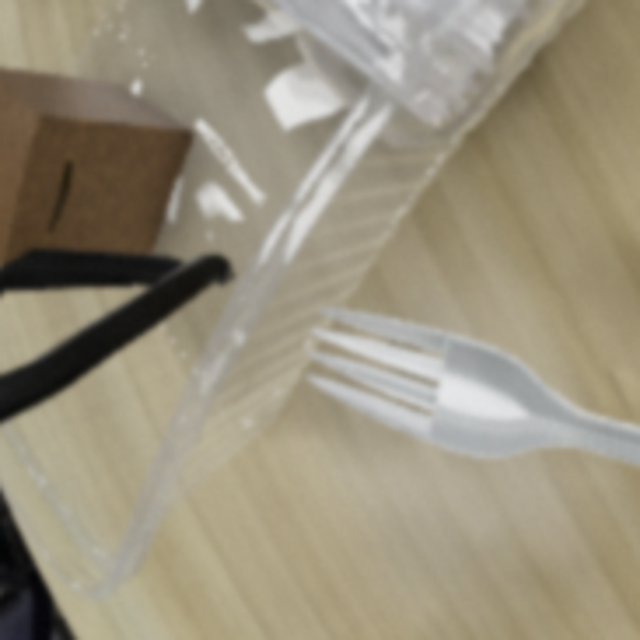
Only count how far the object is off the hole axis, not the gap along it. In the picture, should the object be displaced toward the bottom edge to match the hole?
Yes
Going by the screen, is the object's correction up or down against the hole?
The correction is down on the screen.
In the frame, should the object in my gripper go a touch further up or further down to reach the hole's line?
down
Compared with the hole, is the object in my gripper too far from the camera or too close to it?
It's too close to the camera.
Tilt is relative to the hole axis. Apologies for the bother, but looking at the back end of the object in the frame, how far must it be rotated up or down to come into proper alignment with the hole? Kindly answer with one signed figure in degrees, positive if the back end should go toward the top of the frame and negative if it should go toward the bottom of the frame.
-14°
